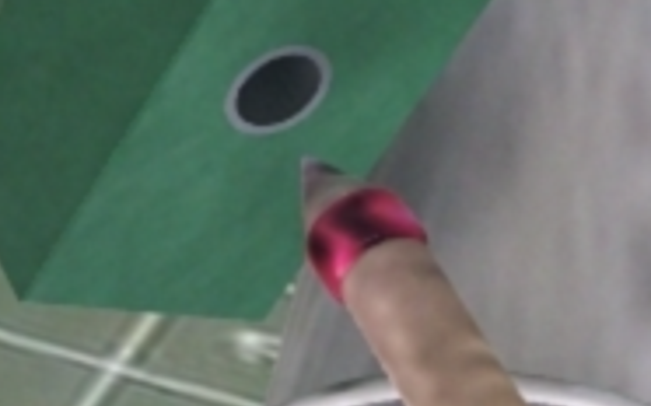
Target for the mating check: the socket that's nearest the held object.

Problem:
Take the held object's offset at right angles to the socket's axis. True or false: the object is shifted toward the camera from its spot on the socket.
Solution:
False
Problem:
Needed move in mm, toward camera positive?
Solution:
3.7 mm
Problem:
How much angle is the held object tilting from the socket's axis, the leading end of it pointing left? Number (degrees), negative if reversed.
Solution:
-0.4
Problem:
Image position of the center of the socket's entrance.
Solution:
x=278, y=90
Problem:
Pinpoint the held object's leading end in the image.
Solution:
x=304, y=157
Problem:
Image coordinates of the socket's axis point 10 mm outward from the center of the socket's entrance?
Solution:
x=317, y=150
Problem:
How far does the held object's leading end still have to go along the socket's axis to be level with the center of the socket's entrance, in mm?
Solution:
7.0 mm
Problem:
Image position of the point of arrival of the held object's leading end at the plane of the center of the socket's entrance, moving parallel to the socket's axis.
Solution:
x=278, y=116
